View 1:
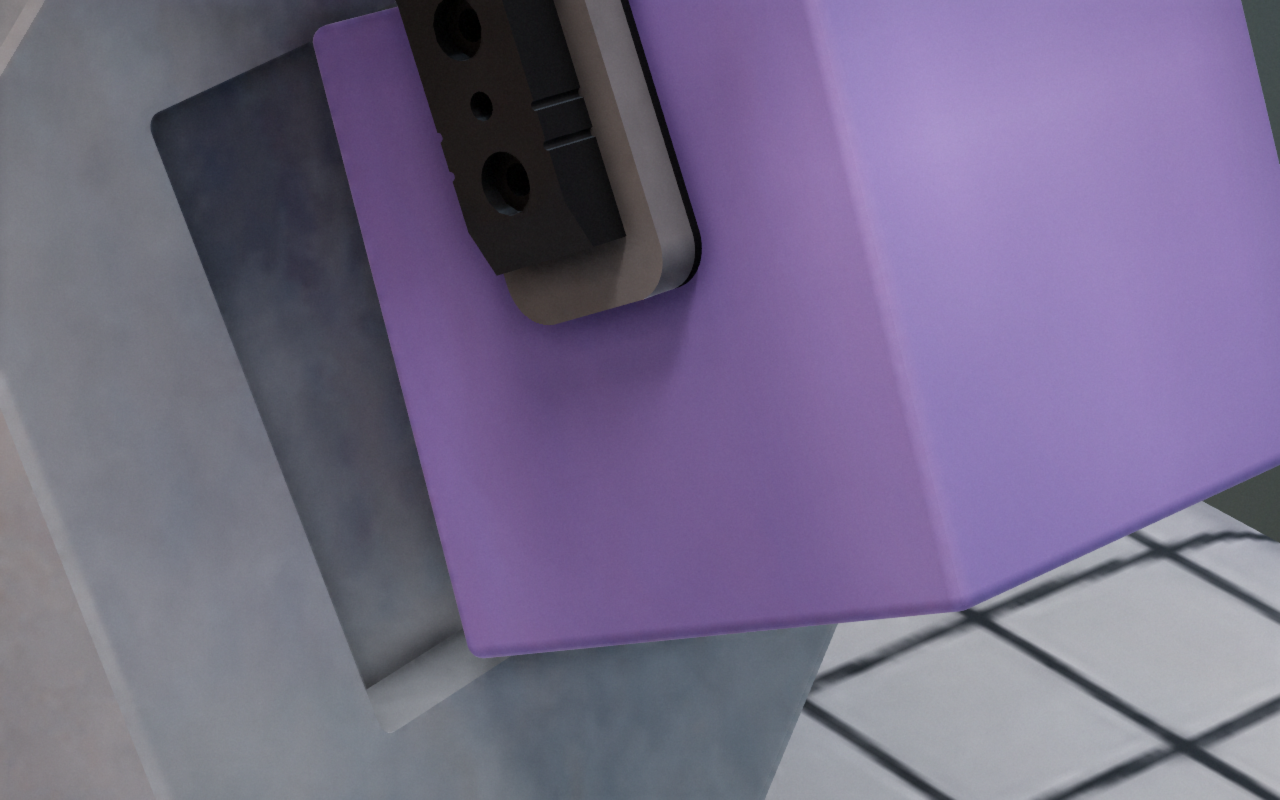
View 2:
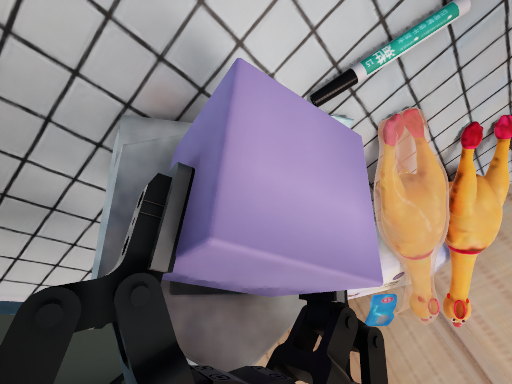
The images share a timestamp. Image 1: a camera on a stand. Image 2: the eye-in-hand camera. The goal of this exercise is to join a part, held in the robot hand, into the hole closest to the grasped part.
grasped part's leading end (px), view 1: (599, 278)
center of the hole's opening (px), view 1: (482, 313)
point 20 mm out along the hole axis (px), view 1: (608, 288)
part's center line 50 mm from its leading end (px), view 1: (938, 216)
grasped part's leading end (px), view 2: (222, 222)
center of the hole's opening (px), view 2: (234, 230)
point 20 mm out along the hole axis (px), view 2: (252, 221)
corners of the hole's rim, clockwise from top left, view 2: (180, 163), (277, 188), (285, 293), (168, 295)
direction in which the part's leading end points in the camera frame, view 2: [-0.56, 0.36, 0.75]
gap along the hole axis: 7.6 mm
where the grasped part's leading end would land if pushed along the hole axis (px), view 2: (216, 225)
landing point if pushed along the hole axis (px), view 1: (552, 287)
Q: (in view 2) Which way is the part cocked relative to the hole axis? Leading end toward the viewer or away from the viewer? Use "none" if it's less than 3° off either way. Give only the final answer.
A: none
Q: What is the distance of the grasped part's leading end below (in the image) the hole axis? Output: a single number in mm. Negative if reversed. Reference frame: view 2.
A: -7.3
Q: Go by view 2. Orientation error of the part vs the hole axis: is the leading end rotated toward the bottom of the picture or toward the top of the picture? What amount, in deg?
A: down, 1°
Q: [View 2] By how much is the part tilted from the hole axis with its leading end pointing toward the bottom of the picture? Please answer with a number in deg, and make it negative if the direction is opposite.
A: 1
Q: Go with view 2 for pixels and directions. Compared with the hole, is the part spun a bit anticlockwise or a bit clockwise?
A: clockwise
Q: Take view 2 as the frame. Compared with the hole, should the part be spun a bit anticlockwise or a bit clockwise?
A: anticlockwise
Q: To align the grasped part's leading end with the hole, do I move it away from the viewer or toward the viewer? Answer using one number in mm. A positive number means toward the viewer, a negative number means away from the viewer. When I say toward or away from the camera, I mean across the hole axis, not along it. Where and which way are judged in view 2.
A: -9.6
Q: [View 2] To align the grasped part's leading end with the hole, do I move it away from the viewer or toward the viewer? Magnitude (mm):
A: away, 9.6 mm
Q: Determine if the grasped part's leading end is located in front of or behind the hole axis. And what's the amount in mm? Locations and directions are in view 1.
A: behind, 12.0 mm
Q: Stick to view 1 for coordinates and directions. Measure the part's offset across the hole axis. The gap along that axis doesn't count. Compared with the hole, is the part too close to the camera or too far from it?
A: Too far
